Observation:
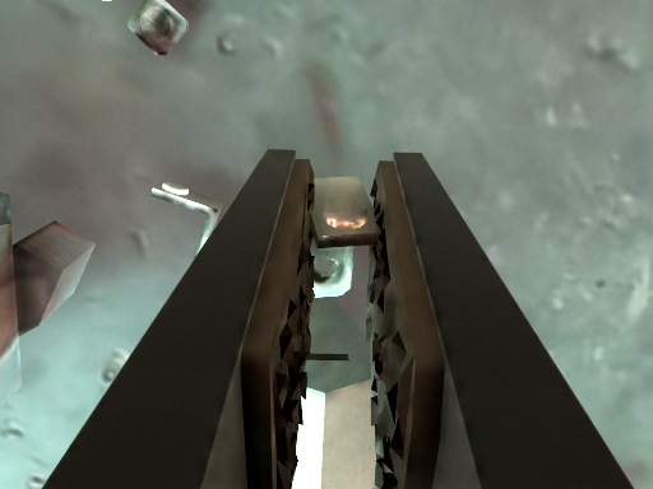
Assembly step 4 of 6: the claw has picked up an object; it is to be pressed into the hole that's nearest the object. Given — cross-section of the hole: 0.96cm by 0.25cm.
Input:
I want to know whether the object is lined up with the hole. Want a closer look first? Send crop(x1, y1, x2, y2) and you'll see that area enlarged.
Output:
crop(90, 80, 450, 440)
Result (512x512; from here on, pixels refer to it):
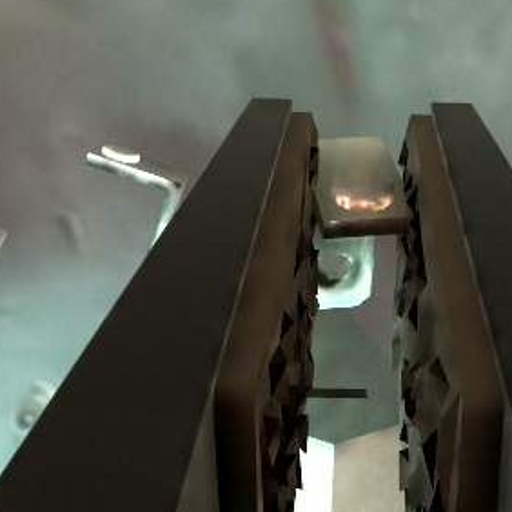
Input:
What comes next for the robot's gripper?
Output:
Tilt the object's tail end 20 deg away from the camera, pivoting on its leading end. Twist it 9 deg clockwise, as seen from its tail end. Move the object 3.4 mm away from the camera. Then push it straight in.
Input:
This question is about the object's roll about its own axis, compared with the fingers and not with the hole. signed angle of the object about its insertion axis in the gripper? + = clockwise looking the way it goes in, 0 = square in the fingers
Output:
-13°
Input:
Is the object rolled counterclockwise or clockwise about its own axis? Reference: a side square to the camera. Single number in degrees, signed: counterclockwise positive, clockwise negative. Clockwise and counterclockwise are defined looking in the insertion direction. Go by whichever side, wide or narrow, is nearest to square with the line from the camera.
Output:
13
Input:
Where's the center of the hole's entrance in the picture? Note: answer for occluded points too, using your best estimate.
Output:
[330, 393]
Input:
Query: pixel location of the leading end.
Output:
[331, 302]
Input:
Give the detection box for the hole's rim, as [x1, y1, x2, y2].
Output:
[292, 387, 368, 398]
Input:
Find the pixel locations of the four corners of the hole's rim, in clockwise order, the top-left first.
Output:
[293, 387], [366, 389], [368, 398], [292, 397]
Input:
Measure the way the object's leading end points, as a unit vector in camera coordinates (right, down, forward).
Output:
[-0.06, 0.80, 0.59]
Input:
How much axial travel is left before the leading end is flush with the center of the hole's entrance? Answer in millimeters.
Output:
13.9 mm
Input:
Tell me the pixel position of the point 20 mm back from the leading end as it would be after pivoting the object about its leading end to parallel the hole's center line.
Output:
[338, 137]
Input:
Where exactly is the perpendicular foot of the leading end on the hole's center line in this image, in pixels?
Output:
[334, 292]
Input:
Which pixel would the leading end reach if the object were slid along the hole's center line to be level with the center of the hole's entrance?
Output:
[326, 405]
